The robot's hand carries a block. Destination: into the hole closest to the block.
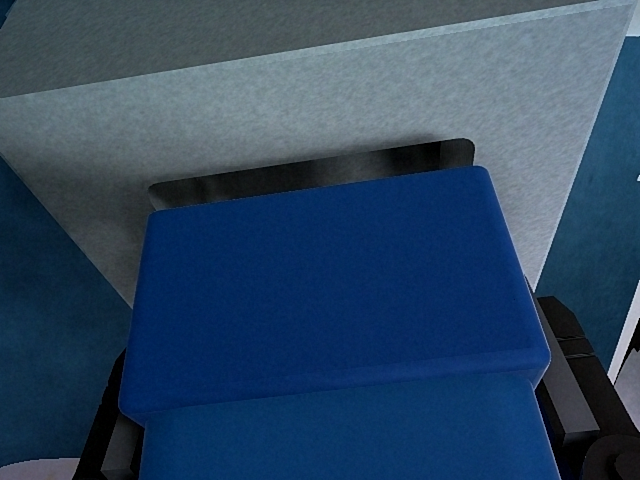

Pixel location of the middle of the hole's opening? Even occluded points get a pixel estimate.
(326, 258)
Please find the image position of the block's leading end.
(332, 277)
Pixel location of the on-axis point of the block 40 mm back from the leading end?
(349, 457)
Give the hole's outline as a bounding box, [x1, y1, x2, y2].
[140, 135, 476, 335]
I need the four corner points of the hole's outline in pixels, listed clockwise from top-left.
(140, 185), (476, 135), (454, 307), (231, 335)
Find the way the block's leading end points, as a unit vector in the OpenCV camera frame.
[-0.06, -0.81, 0.58]
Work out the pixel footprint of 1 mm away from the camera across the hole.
2.3
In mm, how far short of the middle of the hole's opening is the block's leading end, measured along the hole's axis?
8.9 mm
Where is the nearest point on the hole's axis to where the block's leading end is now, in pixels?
(329, 288)
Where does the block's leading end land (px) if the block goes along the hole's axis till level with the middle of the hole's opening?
(329, 247)
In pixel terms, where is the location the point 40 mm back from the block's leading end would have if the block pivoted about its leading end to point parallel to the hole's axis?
(349, 455)
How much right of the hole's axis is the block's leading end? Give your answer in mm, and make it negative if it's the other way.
+1.0
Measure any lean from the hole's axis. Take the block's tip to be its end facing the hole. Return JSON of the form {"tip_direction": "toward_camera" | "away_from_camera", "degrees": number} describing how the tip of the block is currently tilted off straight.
{"tip_direction": "toward_camera", "degrees": 2}
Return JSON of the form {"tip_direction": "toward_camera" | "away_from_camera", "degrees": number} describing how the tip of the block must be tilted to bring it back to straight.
{"tip_direction": "away_from_camera", "degrees": 2}
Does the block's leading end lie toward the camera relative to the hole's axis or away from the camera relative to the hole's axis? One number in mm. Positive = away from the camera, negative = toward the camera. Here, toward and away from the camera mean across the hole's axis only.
-4.5
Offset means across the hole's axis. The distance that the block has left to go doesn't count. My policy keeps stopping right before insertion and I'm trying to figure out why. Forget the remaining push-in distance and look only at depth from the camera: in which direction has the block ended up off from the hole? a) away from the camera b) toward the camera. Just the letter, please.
b
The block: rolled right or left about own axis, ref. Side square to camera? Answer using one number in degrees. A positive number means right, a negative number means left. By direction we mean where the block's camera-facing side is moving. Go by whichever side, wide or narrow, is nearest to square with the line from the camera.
-4
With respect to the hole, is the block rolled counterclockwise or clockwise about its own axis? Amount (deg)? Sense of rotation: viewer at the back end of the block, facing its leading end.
0 deg
